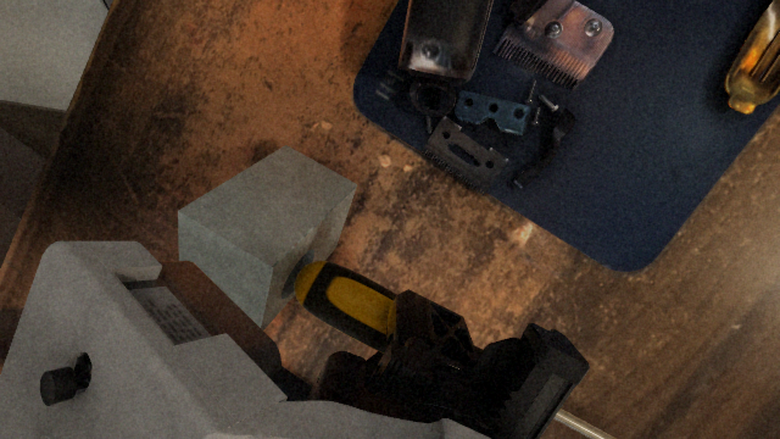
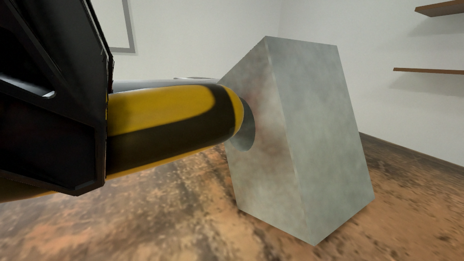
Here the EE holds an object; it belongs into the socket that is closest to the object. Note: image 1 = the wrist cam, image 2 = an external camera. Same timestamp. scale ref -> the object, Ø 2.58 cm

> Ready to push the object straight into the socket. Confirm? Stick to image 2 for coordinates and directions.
No. Swing the object's back end 4.6 degrees toward the top of the picture, pivoting on its leading end. Move the object 7.1 mm toward the bottom of the picture and 6.7 mm to the far side. Then slide it straight in.

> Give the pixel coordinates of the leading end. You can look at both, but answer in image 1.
(298, 274)

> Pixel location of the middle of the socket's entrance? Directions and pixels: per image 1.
(298, 273)

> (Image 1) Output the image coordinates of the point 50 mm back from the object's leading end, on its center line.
(397, 328)

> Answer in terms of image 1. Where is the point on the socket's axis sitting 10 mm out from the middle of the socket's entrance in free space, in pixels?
(316, 284)

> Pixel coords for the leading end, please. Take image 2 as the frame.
(239, 108)

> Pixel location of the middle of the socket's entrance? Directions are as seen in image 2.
(237, 124)

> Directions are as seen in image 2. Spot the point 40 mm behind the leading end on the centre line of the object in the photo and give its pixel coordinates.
(136, 131)

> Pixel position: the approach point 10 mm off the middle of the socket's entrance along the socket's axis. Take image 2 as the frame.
(219, 127)

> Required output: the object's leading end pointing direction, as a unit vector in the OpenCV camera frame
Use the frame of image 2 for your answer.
[0.85, -0.24, 0.46]

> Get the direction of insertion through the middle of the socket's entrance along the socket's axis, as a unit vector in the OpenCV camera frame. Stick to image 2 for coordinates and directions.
[0.86, -0.16, 0.49]

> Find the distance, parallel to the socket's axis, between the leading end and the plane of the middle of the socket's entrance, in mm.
2.3 mm

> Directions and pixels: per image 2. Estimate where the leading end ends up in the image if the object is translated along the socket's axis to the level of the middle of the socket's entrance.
(243, 107)

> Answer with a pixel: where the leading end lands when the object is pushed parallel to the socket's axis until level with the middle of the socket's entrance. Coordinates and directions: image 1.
(293, 271)

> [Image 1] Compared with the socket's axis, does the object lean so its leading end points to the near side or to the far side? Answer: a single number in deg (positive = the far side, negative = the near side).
-4.3

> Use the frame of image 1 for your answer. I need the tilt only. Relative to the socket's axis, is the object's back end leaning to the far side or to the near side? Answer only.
far side
